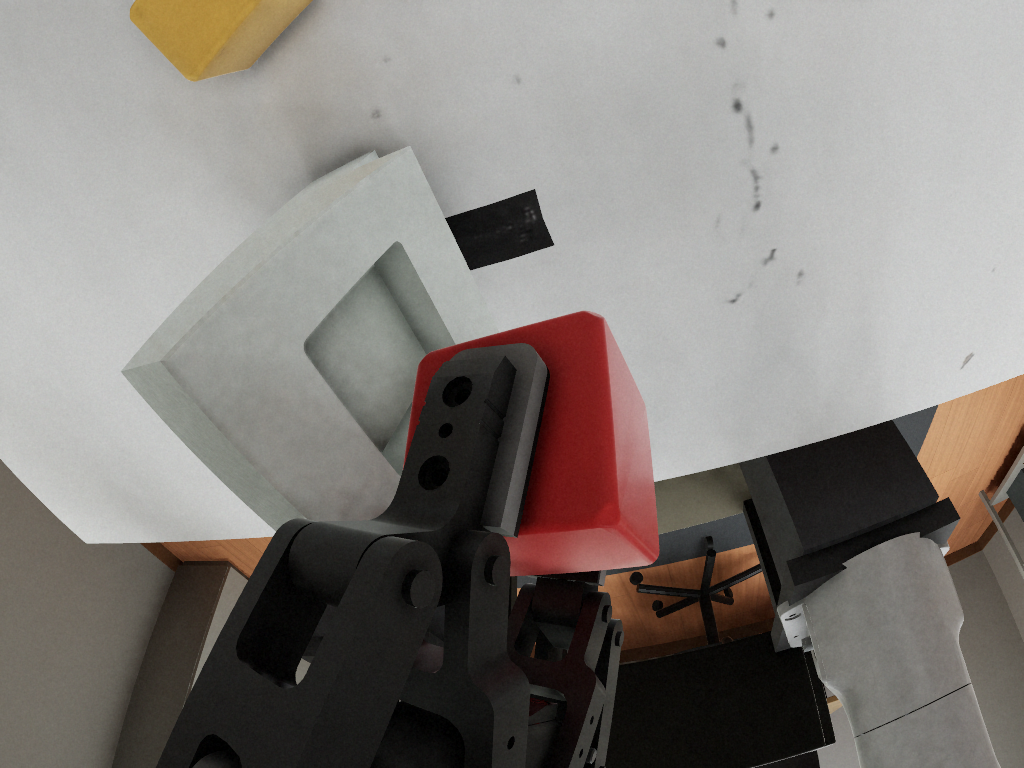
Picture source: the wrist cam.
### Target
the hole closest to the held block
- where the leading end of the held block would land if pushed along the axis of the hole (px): (391, 469)
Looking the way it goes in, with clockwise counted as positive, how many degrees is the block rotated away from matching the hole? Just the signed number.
-17
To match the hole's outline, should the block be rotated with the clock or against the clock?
with
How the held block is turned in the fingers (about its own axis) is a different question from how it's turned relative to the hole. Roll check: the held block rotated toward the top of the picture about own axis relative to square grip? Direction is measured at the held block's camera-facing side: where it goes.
no
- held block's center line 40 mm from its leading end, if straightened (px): (604, 479)
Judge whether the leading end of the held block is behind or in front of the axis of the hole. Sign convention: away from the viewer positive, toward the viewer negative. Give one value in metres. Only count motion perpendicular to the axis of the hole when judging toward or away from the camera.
-0.004
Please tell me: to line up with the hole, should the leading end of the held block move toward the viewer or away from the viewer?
away
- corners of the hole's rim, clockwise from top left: (398, 238), (466, 363), (403, 480), (299, 346)
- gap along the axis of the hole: 0.023 m
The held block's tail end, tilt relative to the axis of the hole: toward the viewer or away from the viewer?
away
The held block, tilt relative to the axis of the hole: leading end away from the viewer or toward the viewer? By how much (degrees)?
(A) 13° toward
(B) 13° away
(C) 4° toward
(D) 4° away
C
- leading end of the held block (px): (457, 474)
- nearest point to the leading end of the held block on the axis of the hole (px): (462, 349)
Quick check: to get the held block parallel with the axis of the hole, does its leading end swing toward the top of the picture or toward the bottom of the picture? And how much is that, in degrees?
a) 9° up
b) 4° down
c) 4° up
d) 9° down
a
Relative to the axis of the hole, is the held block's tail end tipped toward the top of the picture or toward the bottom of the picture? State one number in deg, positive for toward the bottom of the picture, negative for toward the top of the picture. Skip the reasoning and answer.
-9
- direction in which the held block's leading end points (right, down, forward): [-0.90, 0.20, 0.38]
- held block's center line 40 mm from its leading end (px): (605, 451)
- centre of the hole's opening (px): (398, 356)
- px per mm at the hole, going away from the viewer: 2.2
